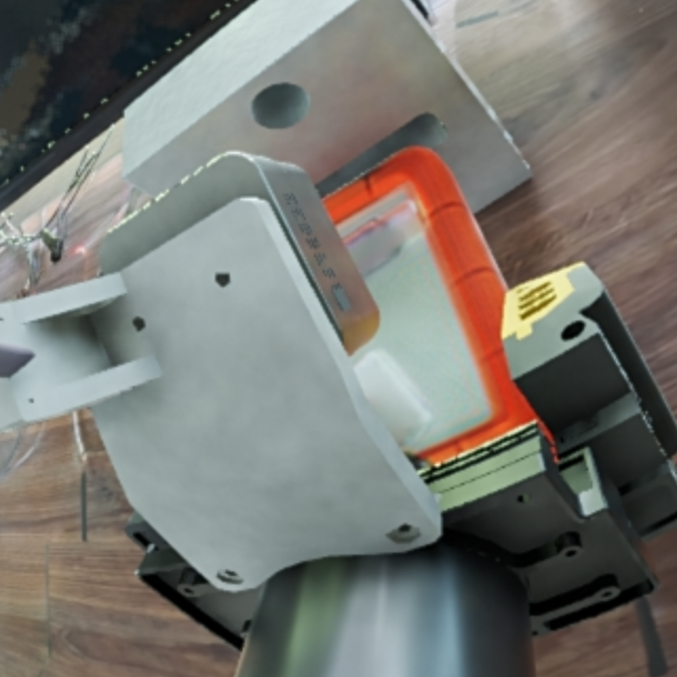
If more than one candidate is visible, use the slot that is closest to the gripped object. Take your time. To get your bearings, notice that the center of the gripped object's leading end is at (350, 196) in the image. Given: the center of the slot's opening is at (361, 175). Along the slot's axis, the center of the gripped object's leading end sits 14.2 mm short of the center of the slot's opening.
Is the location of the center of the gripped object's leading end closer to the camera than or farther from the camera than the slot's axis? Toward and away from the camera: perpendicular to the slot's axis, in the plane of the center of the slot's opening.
closer
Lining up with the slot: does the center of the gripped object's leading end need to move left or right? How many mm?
right, 7 mm
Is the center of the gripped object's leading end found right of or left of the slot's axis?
left
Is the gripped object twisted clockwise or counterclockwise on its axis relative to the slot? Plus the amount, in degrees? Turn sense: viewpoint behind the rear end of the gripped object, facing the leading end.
clockwise, 1°
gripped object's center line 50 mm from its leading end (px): (384, 299)
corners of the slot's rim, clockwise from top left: (272, 212), (428, 108), (452, 135), (303, 232)
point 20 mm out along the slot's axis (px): (374, 209)
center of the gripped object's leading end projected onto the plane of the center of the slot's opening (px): (342, 171)
